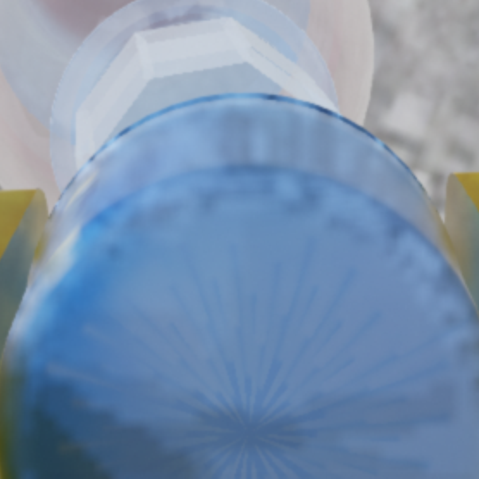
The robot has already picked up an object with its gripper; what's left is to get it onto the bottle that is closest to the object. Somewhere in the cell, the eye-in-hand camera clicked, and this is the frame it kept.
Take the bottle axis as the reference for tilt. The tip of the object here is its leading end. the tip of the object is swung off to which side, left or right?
right

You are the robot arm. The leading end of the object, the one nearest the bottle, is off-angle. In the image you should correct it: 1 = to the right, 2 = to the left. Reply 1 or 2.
2

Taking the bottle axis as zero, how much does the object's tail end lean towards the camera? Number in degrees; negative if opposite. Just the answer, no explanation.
3

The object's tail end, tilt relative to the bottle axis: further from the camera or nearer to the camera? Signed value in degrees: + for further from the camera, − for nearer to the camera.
-3

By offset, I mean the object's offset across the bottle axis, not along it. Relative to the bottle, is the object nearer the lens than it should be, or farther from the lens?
Farther

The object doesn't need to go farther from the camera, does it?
No, it doesn't.
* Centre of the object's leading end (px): (244,301)
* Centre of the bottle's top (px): (215,188)
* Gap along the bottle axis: 20.8 mm
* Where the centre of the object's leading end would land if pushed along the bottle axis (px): (214,208)
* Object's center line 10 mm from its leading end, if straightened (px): (264,364)
